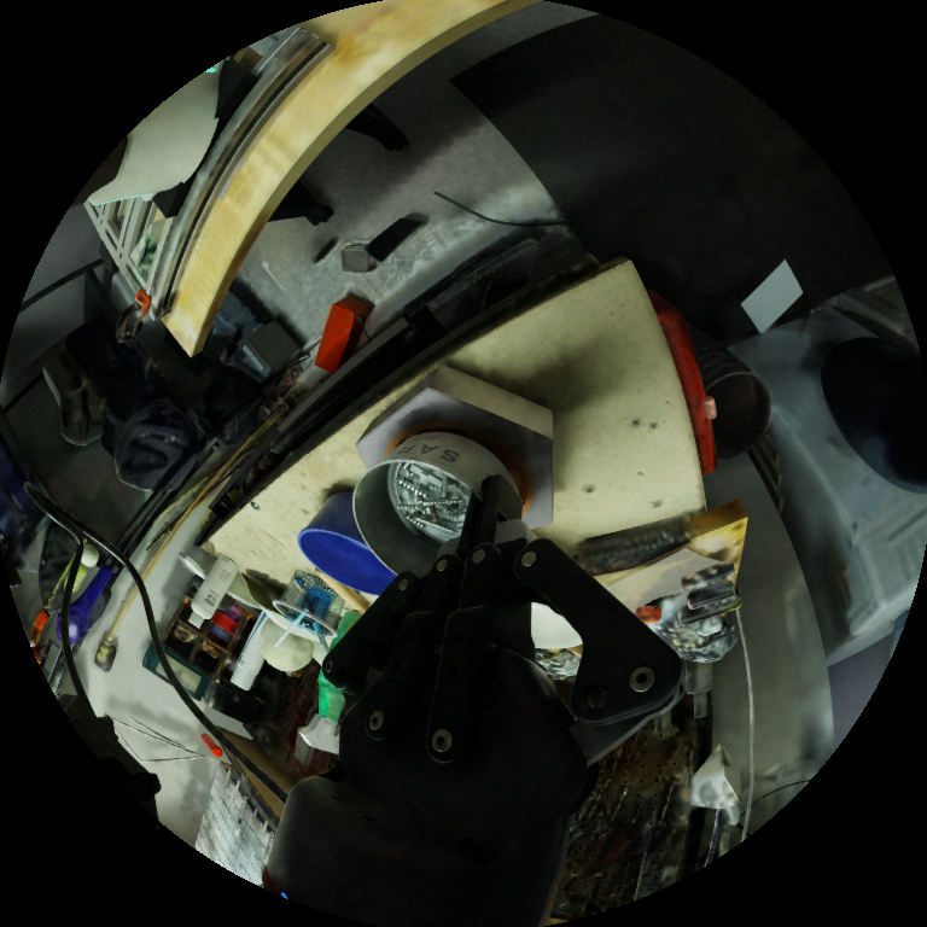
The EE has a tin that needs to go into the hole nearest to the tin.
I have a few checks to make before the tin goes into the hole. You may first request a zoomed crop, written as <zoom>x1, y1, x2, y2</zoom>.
<zoom>320, 380, 610, 670</zoom>
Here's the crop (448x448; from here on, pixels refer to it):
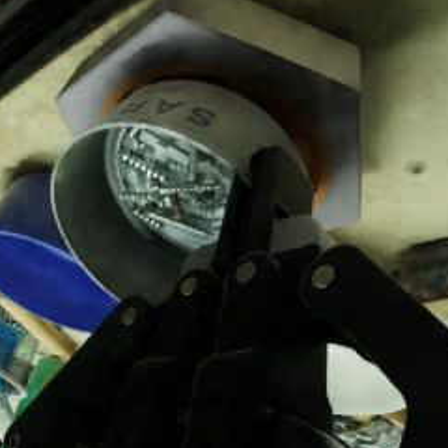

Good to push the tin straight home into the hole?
Not yet. Swing the tin's tail end 11.8° to the right and 11.1° away from the viewer, pivoting on its leading end. Shift the tin 0.7 mm away from the viewer. Then guide it straight in.

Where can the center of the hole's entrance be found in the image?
(210, 163)

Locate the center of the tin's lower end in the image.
(202, 183)

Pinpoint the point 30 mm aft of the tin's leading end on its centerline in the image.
(166, 232)

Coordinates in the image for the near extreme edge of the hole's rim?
(237, 80)

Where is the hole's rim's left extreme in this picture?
(106, 129)

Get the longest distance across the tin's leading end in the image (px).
222 px

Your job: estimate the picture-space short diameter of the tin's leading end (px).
168 px

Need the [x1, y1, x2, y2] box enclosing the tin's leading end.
[107, 79, 311, 267]

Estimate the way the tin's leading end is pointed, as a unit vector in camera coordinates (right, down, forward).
[0.35, -0.44, 0.82]

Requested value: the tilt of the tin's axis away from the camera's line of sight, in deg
40.9°

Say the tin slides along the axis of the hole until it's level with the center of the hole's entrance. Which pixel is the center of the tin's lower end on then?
(209, 161)

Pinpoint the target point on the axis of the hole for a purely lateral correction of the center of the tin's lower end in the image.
(203, 184)
